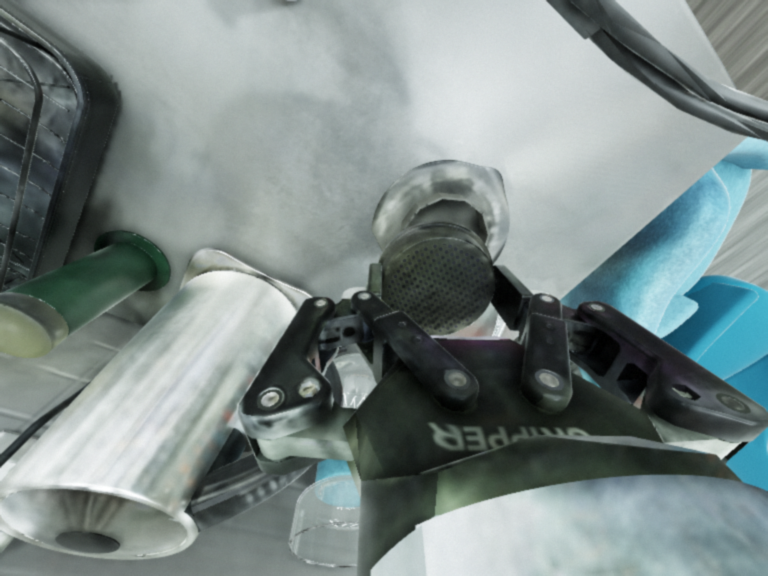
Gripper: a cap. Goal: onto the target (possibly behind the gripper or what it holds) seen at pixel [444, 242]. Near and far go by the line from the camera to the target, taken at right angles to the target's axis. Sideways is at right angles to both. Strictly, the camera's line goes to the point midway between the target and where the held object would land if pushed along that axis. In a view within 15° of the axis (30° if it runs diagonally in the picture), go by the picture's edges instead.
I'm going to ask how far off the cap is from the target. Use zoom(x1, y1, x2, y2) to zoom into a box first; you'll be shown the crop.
zoom(300, 130, 540, 370)
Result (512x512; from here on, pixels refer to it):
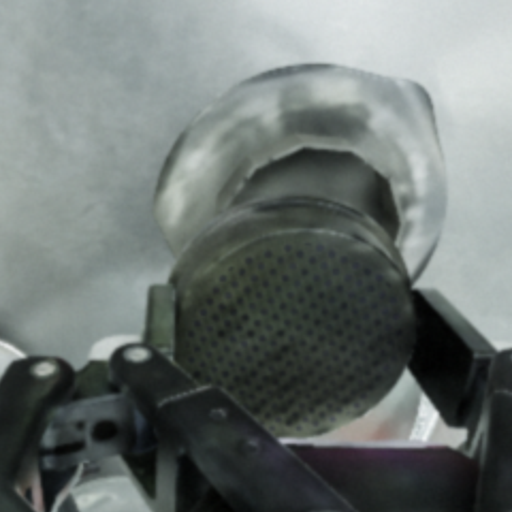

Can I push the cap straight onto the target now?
No. Shift the cap 17.8 mm right and 5.1 mm to the near side. Then slide it straight on.
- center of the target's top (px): (309, 239)
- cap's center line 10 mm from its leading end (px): (289, 330)
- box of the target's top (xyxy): [215, 142, 404, 321]
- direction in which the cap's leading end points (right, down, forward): [-0.01, -0.50, 0.87]
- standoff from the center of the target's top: 27.3 mm
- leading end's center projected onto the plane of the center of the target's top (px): (267, 277)
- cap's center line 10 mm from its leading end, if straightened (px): (289, 331)
